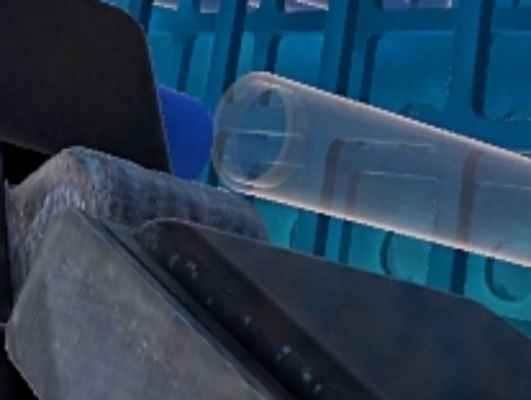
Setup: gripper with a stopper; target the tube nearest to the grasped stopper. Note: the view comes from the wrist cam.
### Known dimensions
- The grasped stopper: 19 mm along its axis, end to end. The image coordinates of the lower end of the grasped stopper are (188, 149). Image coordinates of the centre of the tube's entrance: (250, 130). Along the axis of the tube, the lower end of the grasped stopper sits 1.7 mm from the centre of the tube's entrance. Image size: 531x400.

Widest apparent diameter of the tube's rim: 103 px
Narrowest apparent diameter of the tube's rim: 68 px
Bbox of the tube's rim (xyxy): [216, 81, 286, 181]
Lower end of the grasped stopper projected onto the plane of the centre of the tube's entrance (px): (201, 152)
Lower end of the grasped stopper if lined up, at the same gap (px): (238, 127)
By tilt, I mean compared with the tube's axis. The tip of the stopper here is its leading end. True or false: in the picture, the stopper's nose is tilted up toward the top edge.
False
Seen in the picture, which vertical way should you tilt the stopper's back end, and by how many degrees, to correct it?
Down, 4.4°
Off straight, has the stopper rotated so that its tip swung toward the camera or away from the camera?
Toward the camera
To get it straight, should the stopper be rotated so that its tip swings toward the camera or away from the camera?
Away from the camera
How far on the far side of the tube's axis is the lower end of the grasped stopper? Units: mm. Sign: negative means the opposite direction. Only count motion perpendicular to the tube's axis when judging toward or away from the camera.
+6.5
